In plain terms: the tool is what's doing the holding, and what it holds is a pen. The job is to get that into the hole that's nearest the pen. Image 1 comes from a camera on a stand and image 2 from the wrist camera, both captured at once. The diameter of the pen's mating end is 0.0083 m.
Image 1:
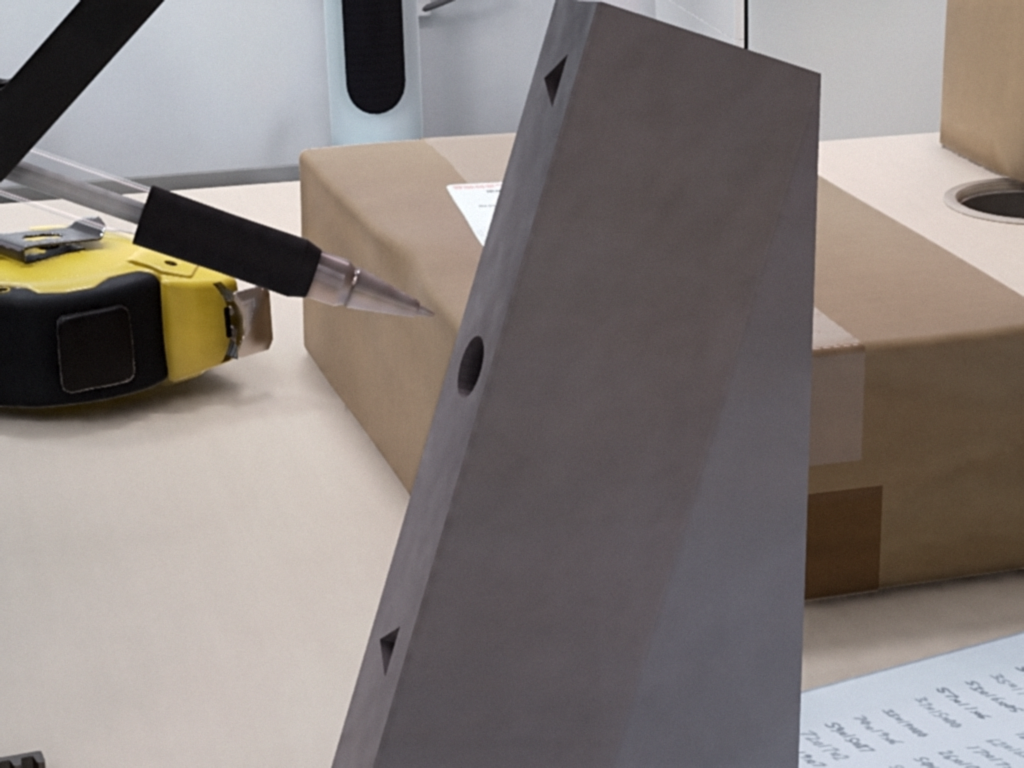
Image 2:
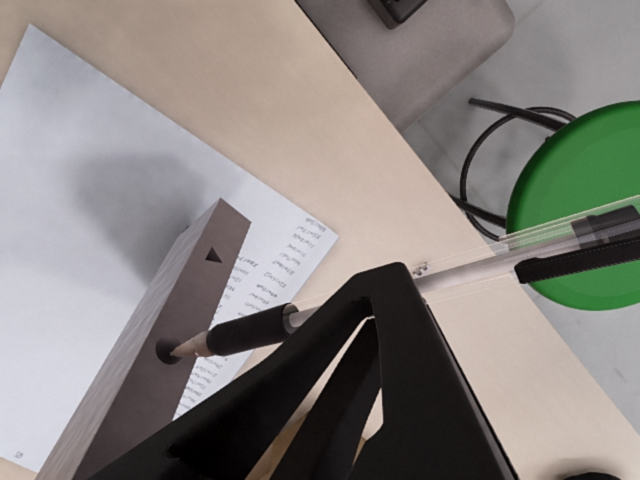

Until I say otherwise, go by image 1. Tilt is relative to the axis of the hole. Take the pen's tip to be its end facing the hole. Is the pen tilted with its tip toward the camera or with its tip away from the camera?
It's tilted 12° with its tip toward the camera.
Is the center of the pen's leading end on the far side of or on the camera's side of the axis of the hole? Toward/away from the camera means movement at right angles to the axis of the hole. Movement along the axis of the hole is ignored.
camera's side
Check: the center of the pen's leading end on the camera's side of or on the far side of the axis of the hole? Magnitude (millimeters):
camera's side, 2.8 mm
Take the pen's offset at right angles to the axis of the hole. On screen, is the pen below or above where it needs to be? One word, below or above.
above
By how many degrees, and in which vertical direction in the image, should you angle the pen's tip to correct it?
4° up
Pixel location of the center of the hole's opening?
[470, 366]
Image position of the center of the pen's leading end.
[434, 315]
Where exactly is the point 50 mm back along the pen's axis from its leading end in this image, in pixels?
[158, 219]
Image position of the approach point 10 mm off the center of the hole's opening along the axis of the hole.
[418, 353]
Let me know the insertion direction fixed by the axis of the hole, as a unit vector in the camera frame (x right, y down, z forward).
[0.90, 0.24, 0.36]
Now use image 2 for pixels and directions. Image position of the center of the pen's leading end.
[170, 354]
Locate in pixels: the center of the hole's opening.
[169, 349]
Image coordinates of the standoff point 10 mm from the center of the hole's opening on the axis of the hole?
[183, 340]
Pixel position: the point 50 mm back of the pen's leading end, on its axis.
[284, 323]
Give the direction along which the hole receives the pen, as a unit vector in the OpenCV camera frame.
[-0.70, 0.49, 0.52]
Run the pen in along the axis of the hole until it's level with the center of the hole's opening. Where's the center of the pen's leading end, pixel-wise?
[156, 363]
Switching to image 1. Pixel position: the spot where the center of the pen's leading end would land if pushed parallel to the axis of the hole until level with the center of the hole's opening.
[486, 329]
